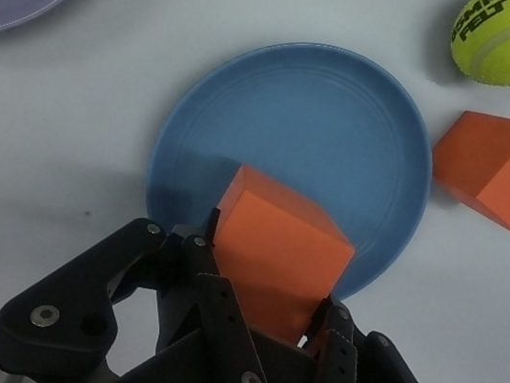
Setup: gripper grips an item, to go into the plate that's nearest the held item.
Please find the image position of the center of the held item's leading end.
(259, 225)
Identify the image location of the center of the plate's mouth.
(300, 196)
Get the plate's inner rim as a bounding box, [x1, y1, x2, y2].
[150, 47, 428, 312]
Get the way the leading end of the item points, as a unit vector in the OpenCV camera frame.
[-0.12, -0.12, 0.99]
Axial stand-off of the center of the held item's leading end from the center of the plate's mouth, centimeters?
1.09 cm
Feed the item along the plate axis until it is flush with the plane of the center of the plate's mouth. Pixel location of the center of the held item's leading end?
(257, 217)
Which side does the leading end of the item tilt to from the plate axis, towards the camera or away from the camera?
away
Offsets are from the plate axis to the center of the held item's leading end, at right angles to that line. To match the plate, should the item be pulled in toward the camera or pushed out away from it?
Pulled in
